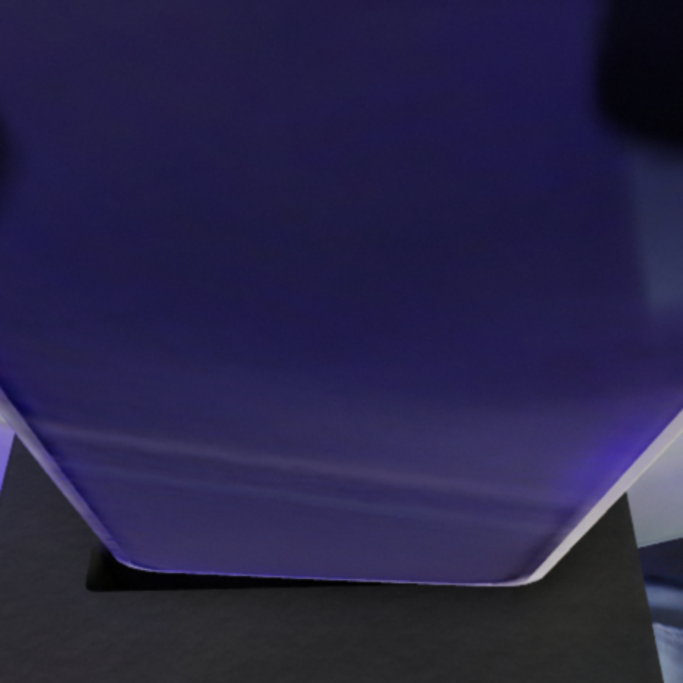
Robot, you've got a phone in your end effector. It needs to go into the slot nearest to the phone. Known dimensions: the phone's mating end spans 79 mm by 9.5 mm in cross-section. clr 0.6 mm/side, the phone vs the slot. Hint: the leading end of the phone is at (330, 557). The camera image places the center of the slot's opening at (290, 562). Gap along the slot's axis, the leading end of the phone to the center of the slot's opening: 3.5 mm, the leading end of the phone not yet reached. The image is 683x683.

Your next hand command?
Swing the phone's rear end 2° left and 13° farther from the camera, pivoting on its leading end. Roll it 2° counterclockwise, as seen from its rear end. Move the phone 8.0 mm left and 2.3 mm farther from the camera. Then push it straight in.
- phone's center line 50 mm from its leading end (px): (336, 470)
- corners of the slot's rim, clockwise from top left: (92, 543), (491, 534), (496, 583), (84, 592)
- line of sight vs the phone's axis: 14°
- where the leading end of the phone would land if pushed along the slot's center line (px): (331, 565)
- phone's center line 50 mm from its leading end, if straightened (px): (309, 405)
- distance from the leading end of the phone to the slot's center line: 8.3 mm
